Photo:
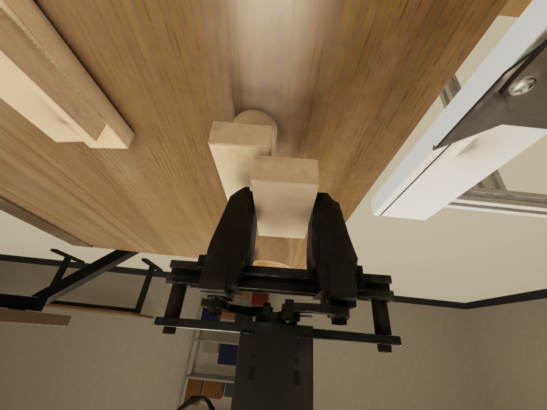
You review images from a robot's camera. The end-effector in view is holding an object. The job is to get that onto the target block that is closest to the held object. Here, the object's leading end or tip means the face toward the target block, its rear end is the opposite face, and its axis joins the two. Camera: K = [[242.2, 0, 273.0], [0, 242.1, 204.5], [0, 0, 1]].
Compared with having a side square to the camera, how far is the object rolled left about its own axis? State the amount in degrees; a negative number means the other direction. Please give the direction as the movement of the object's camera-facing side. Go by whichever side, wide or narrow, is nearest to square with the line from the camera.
0
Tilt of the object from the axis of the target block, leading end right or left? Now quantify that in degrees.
1° left
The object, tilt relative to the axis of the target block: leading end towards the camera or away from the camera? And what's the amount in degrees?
1° away
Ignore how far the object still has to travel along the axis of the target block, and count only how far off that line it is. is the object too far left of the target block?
no
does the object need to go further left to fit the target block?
yes
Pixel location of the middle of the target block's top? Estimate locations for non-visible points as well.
x=246, y=182
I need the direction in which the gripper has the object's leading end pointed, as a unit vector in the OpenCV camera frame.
[0.08, -0.86, 0.50]
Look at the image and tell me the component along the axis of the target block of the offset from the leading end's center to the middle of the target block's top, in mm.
4.3
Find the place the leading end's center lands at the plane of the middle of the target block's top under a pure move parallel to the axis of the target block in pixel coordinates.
x=284, y=186
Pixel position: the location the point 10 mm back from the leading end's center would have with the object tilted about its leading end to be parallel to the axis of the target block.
x=282, y=208
